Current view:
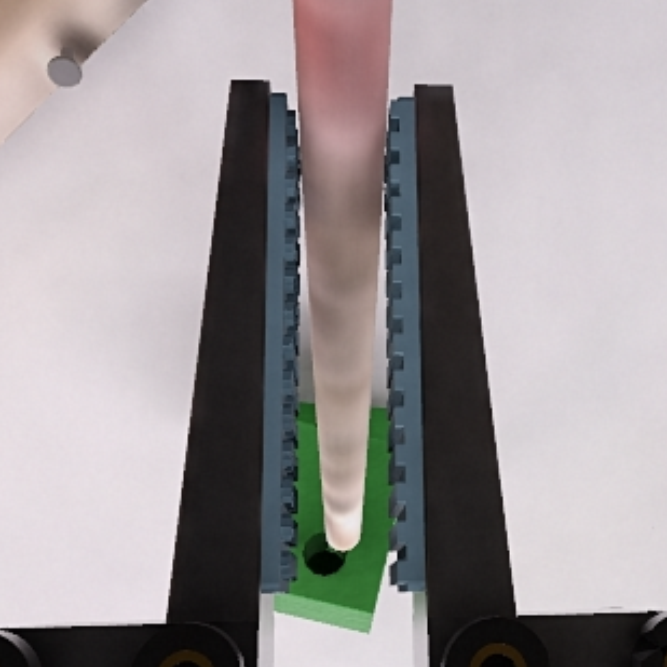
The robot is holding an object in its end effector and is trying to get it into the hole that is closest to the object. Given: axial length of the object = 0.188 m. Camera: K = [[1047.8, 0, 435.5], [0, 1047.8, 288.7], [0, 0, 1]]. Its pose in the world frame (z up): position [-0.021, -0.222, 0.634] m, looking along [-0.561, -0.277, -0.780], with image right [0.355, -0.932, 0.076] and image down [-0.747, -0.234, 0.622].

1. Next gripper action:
Tilt the object's tail end 6 deg toward the bottom of the picture, pivoting on its leading end. Shift the object 4.4 mm to the left and 3.1 mm toward the bottom of the picture. Then slide it straight in.

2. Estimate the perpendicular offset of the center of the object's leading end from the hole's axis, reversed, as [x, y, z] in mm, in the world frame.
[-2.5, 4.0, 2.6]

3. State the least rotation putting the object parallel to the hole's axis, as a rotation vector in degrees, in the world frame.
[2, -6, -1]

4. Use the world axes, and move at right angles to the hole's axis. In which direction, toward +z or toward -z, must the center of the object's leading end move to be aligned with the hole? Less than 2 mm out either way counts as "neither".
+z

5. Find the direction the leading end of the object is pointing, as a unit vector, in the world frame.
[-0.90, -0.29, -0.31]
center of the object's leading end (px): (343,534)
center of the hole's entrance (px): (324,553)
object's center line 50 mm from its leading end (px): (343,449)
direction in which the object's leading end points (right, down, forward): [-0.07, 0.55, 0.83]

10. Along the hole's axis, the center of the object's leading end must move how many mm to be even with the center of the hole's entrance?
Unclear from nearly end-on: roughly 0 to 27 mm. A look from the side would help.
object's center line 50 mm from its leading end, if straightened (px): (345,474)
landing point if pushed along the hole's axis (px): (342,541)
